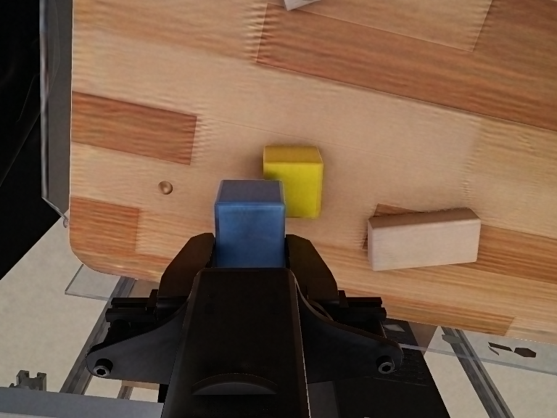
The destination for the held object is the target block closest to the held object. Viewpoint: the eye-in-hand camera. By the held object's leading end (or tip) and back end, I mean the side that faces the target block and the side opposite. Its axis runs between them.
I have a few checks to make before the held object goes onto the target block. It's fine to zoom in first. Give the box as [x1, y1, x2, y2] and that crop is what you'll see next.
[180, 120, 400, 340]
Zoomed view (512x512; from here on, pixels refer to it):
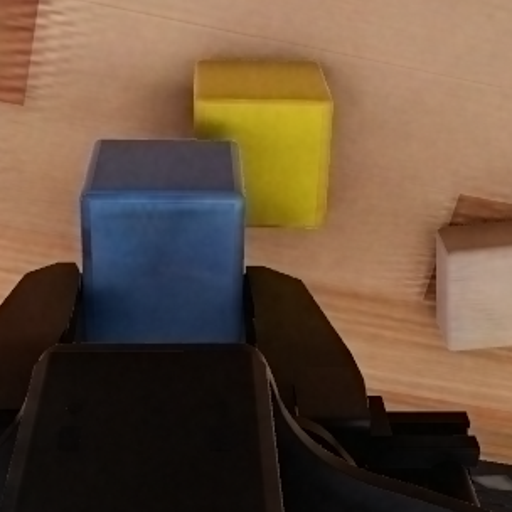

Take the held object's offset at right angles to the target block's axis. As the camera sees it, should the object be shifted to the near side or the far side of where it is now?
the near side

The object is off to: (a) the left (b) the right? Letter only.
a

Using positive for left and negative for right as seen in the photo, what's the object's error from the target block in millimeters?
+21.0 mm

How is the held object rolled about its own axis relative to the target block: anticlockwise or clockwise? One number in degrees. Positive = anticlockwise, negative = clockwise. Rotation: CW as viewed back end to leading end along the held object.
0

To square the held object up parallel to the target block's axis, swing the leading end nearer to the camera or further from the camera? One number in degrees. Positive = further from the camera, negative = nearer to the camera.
0

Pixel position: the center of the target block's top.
(261, 167)

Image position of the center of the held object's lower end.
(166, 270)

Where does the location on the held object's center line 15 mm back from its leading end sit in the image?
(165, 306)

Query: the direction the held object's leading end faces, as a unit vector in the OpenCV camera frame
[-0.03, -0.42, 0.91]

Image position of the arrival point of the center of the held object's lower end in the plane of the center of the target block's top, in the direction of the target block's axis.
(168, 244)

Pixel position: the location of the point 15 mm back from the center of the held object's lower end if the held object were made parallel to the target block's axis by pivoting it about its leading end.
(164, 307)
